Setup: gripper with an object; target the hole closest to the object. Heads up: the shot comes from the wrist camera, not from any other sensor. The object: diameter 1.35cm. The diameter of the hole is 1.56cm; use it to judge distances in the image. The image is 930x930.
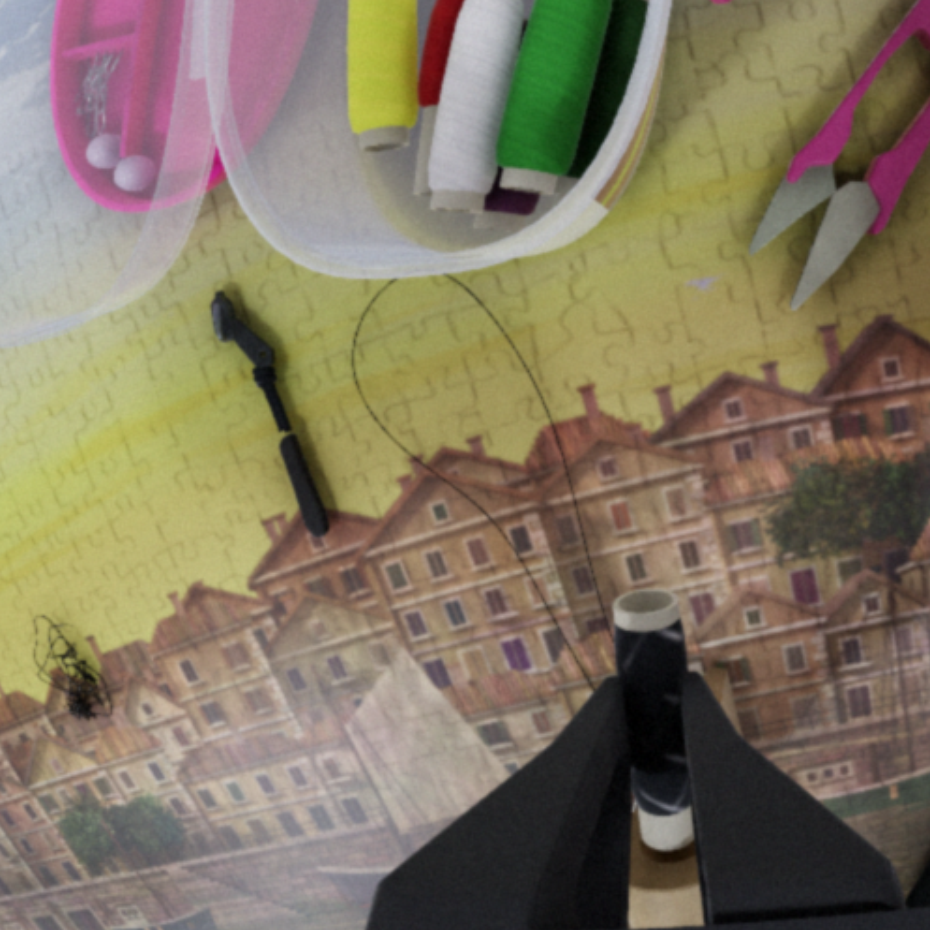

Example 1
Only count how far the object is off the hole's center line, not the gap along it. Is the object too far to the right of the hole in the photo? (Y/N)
N
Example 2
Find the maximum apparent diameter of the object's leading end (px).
55 px
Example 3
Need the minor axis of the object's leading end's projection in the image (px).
35 px
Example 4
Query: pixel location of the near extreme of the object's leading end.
(674, 849)
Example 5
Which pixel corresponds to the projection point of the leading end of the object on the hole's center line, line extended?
(671, 826)
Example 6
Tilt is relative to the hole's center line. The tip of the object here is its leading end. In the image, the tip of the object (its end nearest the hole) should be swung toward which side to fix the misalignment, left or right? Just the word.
right
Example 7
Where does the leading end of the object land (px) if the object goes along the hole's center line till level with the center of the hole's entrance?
(673, 844)
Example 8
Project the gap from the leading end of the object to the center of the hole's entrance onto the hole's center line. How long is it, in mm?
3.4 mm
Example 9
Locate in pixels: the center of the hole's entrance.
(675, 838)
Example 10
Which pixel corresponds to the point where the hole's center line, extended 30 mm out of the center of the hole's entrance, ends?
(639, 721)
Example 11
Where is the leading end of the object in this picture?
(669, 832)
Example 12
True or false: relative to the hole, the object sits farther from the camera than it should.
False
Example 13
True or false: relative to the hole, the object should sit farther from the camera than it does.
True
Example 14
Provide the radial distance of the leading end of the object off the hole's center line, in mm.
2.0 mm
